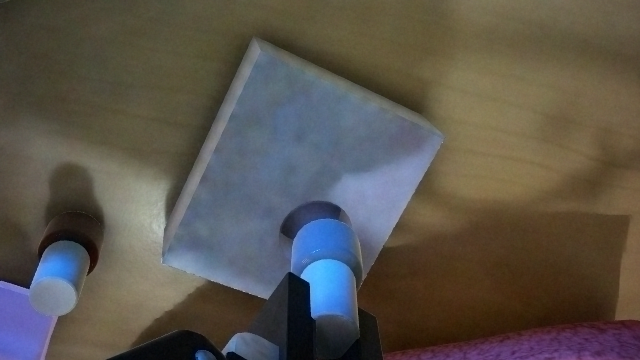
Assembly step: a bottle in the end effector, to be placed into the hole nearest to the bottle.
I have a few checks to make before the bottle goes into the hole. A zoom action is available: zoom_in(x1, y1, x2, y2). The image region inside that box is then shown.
zoom_in(200, 70, 490, 360)
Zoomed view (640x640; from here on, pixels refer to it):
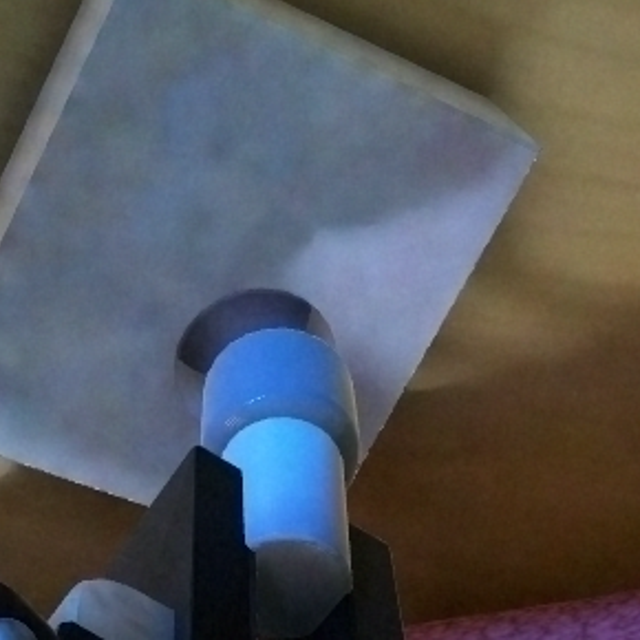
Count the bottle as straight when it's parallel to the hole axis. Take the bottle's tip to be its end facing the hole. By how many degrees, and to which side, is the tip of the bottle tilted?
9.6° to the right
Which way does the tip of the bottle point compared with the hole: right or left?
Right
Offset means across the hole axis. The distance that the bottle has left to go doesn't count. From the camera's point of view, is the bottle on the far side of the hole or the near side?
The near side
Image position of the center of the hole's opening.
(255, 364)
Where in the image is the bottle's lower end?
(278, 390)
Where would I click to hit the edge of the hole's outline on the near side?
(229, 294)
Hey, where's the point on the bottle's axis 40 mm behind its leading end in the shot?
(285, 577)
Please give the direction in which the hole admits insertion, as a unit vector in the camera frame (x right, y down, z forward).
[-0.17, -0.37, 0.91]
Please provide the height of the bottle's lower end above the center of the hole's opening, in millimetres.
29 mm
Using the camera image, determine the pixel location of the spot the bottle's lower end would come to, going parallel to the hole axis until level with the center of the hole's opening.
(244, 302)
